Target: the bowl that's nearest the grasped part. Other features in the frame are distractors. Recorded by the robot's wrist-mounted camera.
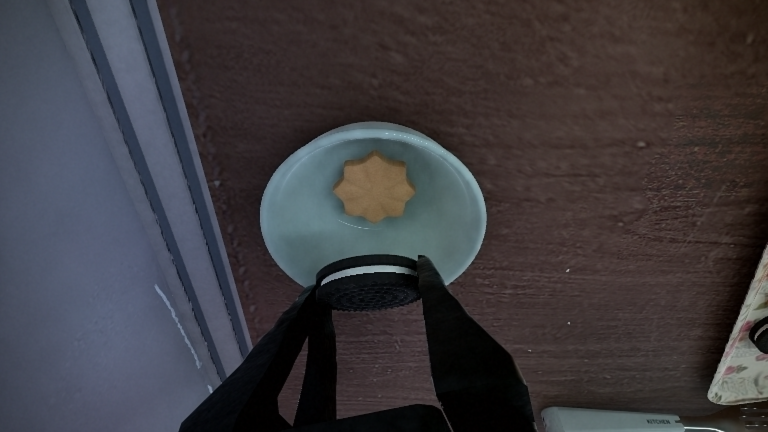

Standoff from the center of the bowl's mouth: 25.0 mm
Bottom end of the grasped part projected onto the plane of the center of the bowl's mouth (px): (371, 234)
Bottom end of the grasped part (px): (370, 273)
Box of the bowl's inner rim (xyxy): [266, 138, 479, 303]
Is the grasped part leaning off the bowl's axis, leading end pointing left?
Yes
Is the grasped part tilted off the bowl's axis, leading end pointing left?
Yes
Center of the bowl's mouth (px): (373, 234)
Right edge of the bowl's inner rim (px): (478, 236)
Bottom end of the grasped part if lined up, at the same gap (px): (372, 272)
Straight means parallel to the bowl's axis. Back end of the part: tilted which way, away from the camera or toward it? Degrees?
Away from the camera, 26°
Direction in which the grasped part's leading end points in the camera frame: [-0.09, -0.89, 0.44]
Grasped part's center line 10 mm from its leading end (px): (371, 296)
